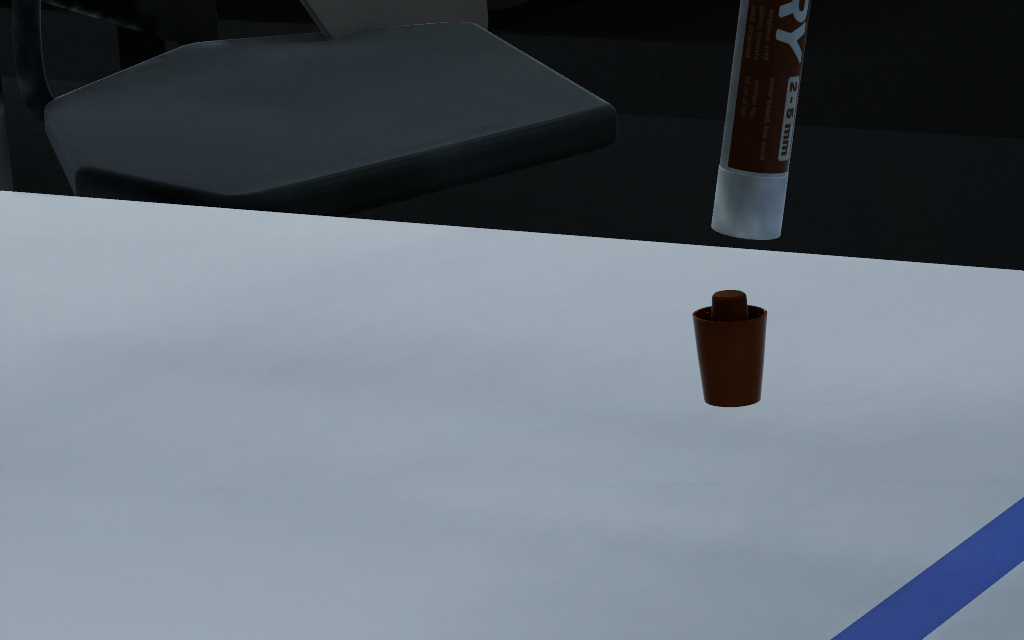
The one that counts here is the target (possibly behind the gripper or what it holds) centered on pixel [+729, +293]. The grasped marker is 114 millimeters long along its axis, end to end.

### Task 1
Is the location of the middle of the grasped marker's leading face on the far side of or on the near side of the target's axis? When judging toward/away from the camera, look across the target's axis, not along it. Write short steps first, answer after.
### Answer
Bottom at (745, 231), target at (729, 293)
Gap along the axis ≈ 15.6 mm
Pushed straight on, it lands at (747, 291)
Its miss has a component of 1.6 px to the far side
Scale that way ≈ 0.95 px/mm
Offset = 1.6 / 0.95 = 1.7 mm
So: Far side
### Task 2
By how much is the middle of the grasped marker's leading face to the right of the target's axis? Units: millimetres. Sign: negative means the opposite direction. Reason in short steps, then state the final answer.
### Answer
Bottom at (745, 231), target at (729, 293)
Gap along the axis ≈ 15.6 mm
Pushed straight on, it lands at (747, 291)
Its miss has a component of 18.4 px right
Scale that way ≈ 3.92 px/mm
Offset = 18.4 / 3.92 = 4.7 mm
So: 4.7
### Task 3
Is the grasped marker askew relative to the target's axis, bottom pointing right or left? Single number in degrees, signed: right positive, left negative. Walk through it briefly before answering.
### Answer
Bottom at (745, 231)
50 mm back along its center line: (770, 38)
If it were straight, that would be at (739, 37)
The difference has a component of 30.9 px right
At about 3.99 px/mm, that's 30.9 / 3.99 = 7.7 mm
Its rear end leans asin(7.7 / 50) = 9° that way, so its bottom points left
So: -9
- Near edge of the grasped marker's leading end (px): (746, 239)
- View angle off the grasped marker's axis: 78°
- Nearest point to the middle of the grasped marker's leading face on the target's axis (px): (727, 233)
